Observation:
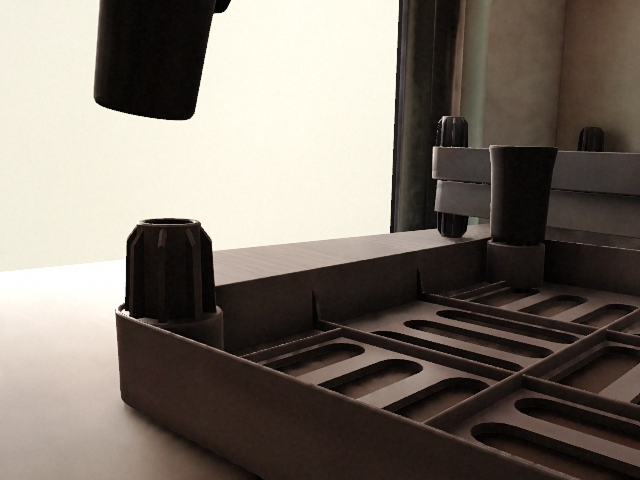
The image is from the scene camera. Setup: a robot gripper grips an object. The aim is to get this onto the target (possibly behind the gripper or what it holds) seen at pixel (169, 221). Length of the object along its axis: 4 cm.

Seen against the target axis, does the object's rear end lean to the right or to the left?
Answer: right
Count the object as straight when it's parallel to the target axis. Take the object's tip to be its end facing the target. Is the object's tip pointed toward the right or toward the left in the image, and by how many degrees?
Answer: Toward the left, 8°
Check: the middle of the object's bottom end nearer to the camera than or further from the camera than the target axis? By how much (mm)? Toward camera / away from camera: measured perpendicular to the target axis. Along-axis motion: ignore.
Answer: 6 mm further
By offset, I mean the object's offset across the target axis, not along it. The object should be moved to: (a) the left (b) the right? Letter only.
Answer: b
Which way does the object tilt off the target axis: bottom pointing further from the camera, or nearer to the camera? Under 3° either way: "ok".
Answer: further
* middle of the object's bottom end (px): (144, 110)
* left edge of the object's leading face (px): (92, 101)
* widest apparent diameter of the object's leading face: 103 px
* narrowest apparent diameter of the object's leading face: 13 px
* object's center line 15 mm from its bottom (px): (152, 43)
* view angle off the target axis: 83°
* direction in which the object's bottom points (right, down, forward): [-0.20, 0.94, 0.27]
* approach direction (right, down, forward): [-0.02, 0.99, 0.15]
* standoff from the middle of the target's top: 25 mm
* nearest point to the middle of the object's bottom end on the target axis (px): (168, 110)
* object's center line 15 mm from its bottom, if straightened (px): (142, 43)
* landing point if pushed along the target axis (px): (145, 218)
